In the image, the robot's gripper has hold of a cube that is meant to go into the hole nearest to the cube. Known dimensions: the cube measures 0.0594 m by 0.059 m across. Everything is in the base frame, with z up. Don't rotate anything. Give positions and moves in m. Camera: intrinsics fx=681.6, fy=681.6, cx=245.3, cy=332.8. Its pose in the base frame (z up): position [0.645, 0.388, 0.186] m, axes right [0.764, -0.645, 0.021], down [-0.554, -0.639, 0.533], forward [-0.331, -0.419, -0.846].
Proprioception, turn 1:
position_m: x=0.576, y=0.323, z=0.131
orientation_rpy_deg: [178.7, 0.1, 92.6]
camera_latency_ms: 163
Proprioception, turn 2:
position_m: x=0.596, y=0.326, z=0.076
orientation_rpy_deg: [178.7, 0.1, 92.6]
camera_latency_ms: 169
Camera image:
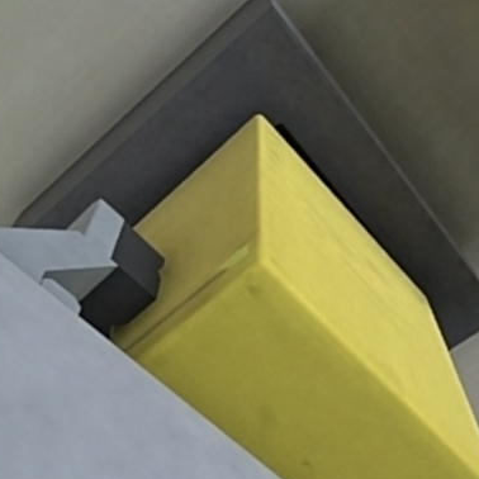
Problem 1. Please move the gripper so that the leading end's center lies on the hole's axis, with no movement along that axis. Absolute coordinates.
x=0.595, y=0.320, z=0.076

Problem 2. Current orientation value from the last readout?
[178.7, 0.1, 92.6]
